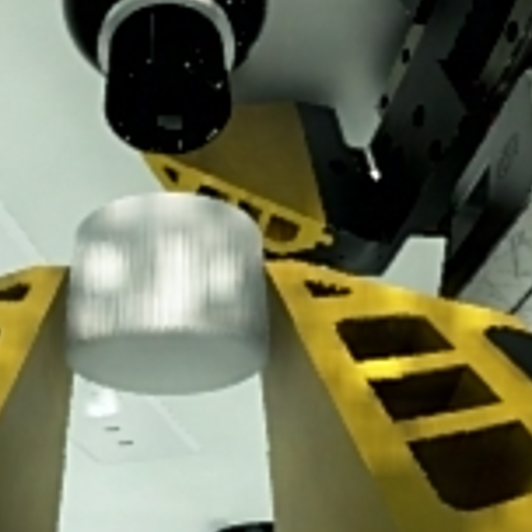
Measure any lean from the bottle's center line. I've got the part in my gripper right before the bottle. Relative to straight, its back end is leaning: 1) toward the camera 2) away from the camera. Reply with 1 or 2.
2
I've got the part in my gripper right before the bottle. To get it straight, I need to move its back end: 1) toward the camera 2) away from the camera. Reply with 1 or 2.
1
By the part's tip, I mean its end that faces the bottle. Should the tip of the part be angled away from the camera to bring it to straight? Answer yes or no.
yes
